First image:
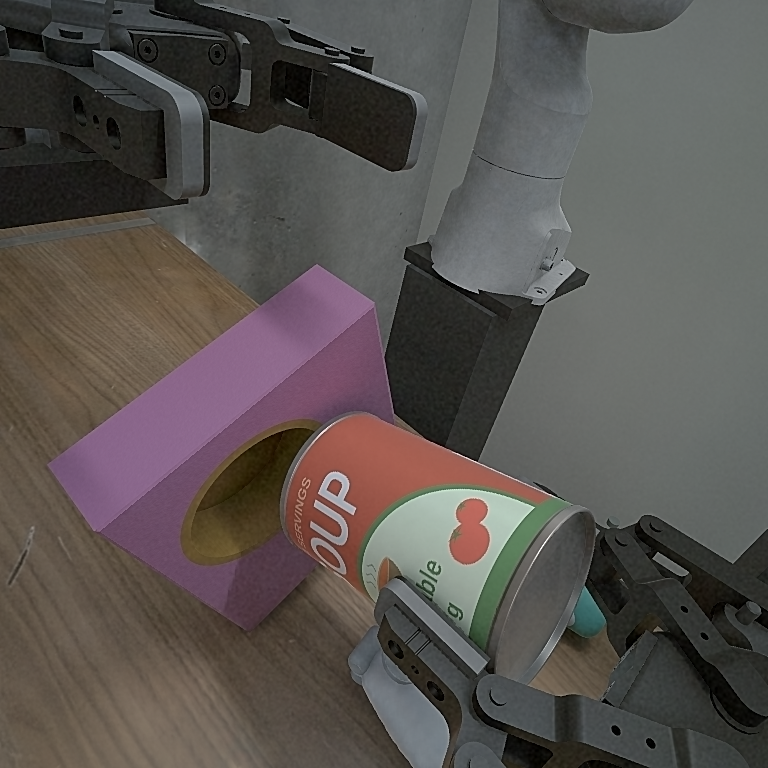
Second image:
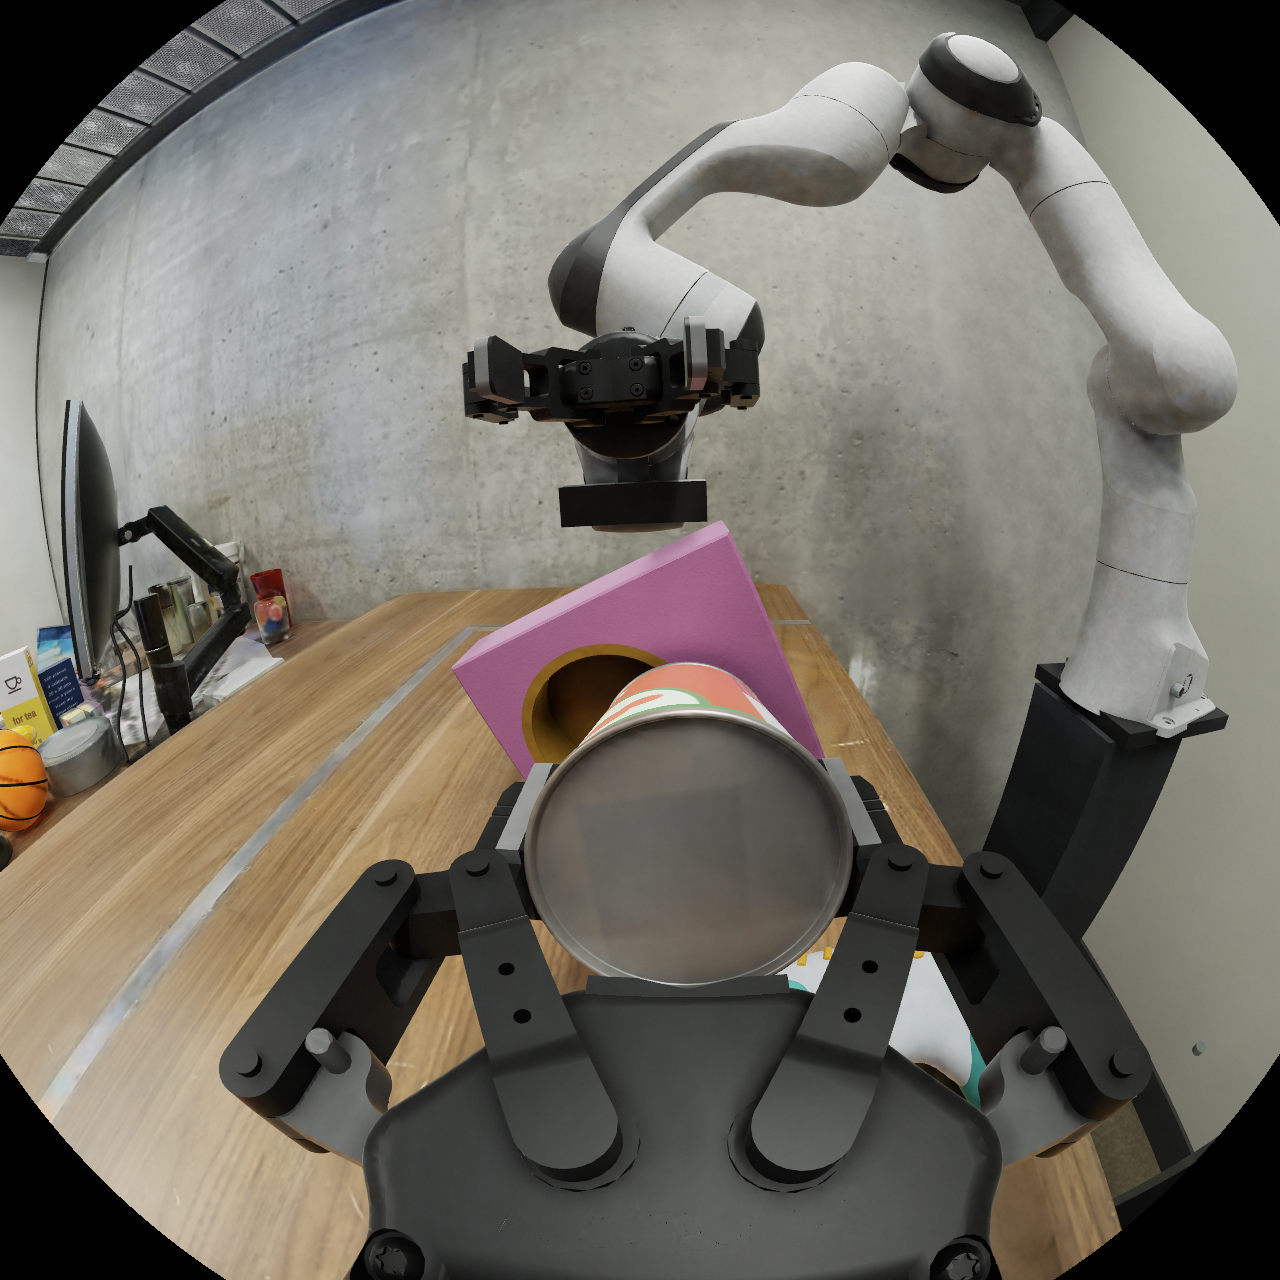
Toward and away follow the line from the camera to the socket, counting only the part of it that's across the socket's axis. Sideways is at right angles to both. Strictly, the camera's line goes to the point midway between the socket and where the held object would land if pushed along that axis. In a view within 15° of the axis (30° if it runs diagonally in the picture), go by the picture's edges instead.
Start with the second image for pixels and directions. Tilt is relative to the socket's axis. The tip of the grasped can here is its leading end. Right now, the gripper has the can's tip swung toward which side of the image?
Right
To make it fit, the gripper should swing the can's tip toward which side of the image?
Left
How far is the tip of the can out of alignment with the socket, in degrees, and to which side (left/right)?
2 degrees, right
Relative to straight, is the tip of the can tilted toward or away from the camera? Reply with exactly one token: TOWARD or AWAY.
AWAY
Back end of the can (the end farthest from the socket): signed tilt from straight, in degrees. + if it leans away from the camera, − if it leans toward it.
-17°
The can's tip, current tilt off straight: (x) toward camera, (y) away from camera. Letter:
y
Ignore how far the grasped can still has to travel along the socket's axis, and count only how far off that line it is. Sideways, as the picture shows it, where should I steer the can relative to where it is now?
Further left
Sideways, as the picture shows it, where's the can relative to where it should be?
Too far right
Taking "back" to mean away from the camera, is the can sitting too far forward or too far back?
too far forward
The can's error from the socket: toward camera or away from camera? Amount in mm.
Toward camera, 4.2 mm.
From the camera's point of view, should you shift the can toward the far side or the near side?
The far side
